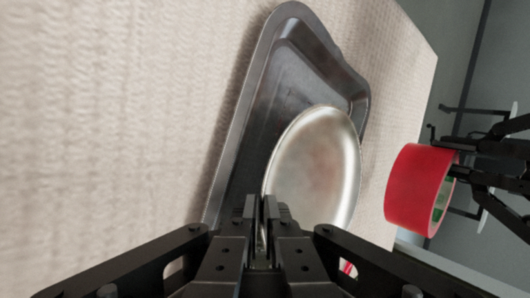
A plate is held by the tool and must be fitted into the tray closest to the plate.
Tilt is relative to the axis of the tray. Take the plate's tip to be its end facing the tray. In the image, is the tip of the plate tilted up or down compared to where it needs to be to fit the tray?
down
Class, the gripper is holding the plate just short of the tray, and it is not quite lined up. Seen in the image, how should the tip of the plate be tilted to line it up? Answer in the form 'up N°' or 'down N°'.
up 4.9°
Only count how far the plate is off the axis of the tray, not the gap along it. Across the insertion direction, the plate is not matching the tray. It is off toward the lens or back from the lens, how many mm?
Toward the lens, 8 mm.
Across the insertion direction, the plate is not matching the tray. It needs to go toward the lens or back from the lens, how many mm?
Back from the lens, 8 mm.
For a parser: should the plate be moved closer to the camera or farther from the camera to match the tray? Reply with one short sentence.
It should be moved farther from the camera.
